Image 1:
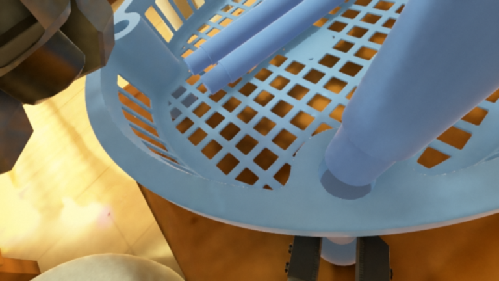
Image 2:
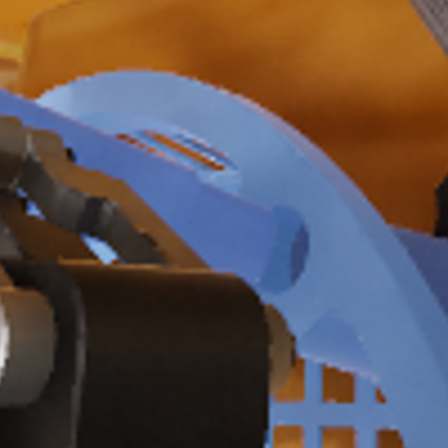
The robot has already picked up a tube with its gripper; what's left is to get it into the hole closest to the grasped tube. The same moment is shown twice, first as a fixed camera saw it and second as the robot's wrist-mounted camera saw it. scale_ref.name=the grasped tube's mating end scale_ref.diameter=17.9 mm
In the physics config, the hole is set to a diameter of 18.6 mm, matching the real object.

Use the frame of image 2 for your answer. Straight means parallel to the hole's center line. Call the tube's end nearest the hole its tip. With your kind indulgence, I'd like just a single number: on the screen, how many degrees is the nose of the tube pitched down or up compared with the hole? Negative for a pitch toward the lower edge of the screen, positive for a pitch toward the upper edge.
-8.5°
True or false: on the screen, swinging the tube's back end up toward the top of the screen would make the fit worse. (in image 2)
True
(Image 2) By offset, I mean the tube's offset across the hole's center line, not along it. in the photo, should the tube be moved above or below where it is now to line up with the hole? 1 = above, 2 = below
1
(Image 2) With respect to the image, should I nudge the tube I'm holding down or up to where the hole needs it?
up
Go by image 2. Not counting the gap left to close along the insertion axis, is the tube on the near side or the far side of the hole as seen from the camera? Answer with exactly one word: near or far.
far
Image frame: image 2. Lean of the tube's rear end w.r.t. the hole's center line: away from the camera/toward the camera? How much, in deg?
Away, 17.6°
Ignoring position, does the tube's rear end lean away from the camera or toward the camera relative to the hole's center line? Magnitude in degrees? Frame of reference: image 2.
Away, 17.6°
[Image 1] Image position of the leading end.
(349, 162)
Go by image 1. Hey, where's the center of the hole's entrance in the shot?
(346, 173)
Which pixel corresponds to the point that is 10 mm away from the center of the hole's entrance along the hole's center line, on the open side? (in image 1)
(348, 160)
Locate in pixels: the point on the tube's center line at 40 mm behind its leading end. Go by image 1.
(431, 68)
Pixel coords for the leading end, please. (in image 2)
(258, 250)
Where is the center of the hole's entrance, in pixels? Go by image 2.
(278, 248)
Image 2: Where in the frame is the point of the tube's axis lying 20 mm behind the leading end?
(176, 217)
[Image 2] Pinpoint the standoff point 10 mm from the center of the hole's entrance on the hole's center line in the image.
(242, 241)
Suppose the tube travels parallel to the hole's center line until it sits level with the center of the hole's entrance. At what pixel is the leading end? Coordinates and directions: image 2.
(269, 253)
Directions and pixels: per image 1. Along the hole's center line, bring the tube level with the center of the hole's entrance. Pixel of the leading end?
(349, 166)
